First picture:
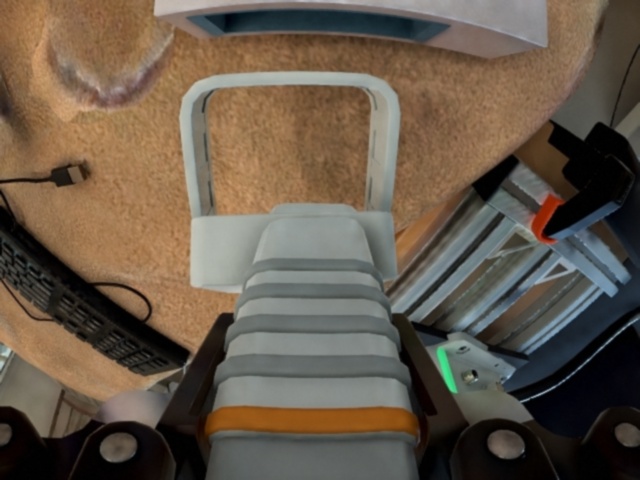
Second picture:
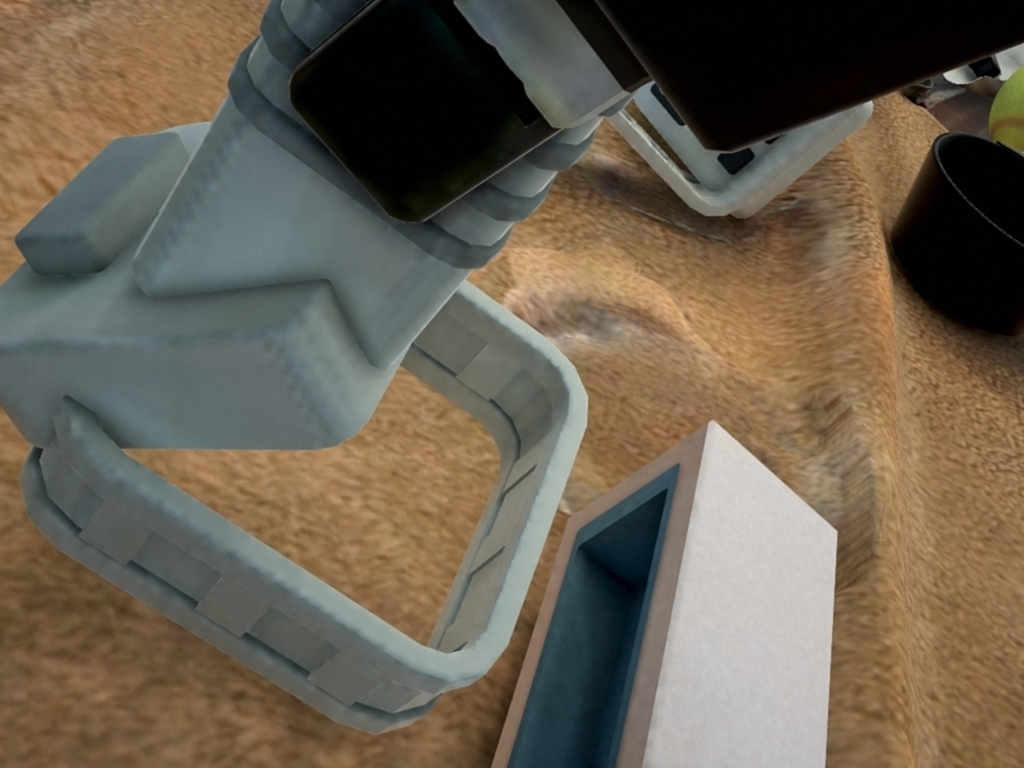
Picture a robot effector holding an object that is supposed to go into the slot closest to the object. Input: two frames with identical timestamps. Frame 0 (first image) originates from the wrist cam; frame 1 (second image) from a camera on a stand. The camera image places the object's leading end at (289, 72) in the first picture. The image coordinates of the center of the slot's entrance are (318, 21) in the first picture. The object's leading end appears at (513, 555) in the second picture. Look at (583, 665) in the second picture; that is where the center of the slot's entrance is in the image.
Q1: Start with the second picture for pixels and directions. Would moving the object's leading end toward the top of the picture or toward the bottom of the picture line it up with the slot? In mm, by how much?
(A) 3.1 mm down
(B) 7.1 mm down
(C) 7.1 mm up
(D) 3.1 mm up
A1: B
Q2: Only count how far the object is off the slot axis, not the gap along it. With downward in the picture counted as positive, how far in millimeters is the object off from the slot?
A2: -7.1 mm
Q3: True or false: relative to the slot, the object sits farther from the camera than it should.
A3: True
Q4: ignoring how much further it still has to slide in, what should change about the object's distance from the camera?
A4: make it closer
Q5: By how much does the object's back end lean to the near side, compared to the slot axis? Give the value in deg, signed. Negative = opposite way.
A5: -3
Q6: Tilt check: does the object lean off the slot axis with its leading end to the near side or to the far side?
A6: near side
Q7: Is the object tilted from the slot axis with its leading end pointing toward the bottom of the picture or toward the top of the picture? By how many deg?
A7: 5 degrees up
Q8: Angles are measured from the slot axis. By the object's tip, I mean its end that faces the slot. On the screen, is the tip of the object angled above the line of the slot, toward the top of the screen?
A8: Yes
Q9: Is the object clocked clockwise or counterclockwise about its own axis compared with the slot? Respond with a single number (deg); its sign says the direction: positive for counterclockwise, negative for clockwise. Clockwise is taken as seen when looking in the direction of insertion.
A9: -6
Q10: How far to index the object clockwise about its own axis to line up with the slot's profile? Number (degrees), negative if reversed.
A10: -6
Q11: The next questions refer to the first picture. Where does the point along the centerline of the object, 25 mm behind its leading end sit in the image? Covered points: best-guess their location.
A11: (289, 138)
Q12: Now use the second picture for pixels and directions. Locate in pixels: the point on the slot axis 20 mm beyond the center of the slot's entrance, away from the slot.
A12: (498, 596)
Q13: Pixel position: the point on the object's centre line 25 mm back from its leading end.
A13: (395, 476)
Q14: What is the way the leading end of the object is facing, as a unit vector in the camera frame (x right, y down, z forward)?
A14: [0.80, 0.57, 0.20]
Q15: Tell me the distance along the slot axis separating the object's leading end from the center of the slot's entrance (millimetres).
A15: 20.3
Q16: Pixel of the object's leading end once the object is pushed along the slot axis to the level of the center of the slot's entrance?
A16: (597, 623)
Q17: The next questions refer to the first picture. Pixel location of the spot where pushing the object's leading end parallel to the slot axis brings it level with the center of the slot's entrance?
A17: (292, 20)
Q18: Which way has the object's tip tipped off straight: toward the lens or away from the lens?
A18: Toward the lens, by 6°.
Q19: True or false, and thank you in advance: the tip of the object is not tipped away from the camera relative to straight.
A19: True
